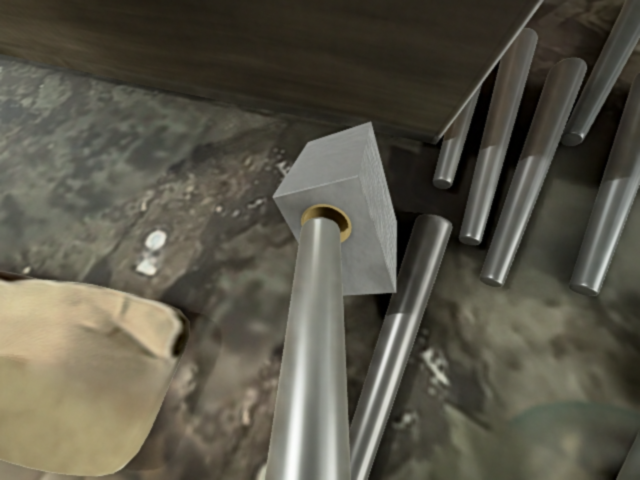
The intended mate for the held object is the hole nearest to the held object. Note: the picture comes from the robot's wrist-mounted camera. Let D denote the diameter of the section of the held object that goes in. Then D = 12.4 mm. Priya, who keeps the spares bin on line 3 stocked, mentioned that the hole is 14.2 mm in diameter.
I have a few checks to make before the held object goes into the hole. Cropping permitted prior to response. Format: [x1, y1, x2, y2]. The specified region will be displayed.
[130, 110, 460, 440]
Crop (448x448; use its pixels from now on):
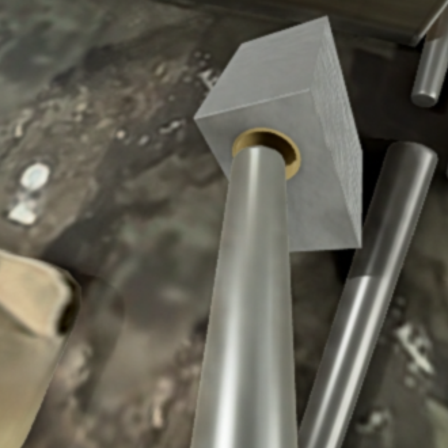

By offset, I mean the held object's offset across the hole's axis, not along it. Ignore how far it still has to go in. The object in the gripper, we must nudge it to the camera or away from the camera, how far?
Away from the camera, 6.3 mm.

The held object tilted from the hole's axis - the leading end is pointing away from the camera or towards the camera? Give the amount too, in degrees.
8° towards

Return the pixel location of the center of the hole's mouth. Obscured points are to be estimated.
(265, 157)

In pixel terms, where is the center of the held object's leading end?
(258, 161)

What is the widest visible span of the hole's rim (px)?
62

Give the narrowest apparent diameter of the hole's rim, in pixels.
47

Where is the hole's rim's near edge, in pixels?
(274, 133)

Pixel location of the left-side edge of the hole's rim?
(236, 147)

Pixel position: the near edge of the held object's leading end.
(265, 143)

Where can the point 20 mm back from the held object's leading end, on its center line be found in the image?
(254, 255)

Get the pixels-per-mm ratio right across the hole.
4.4

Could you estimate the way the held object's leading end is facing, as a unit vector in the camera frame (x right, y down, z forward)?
[0.04, -0.80, 0.60]

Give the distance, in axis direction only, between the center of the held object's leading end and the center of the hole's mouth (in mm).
9.1

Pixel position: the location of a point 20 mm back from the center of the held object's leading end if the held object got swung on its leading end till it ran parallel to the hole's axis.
(231, 241)

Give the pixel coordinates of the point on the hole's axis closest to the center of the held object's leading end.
(257, 184)

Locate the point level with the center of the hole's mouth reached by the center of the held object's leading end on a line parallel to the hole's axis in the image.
(267, 134)
